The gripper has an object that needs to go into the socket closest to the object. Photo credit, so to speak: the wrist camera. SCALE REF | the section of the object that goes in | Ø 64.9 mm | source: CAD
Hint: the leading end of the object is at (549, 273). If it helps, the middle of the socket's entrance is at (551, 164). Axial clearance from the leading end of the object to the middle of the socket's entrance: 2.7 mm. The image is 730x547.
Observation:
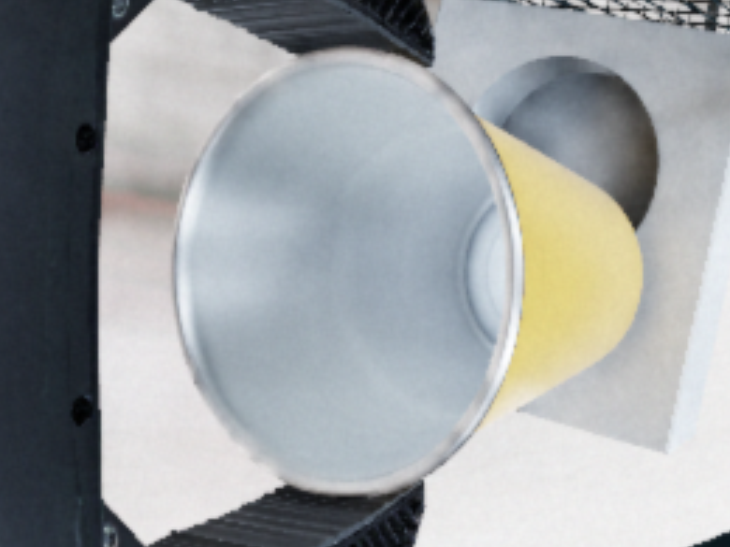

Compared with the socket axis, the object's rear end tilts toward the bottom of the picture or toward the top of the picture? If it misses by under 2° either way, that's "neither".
neither
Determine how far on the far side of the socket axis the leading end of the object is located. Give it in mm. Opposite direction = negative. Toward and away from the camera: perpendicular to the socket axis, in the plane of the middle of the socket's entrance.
-5.8
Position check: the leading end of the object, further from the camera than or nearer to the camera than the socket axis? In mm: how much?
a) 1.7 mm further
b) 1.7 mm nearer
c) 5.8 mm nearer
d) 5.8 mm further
c
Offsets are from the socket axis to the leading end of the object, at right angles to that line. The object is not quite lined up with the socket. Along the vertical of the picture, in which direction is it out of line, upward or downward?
Downward
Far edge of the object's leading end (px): (463, 258)
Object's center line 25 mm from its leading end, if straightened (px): (513, 273)
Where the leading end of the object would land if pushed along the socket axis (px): (552, 273)
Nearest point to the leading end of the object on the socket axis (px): (548, 163)
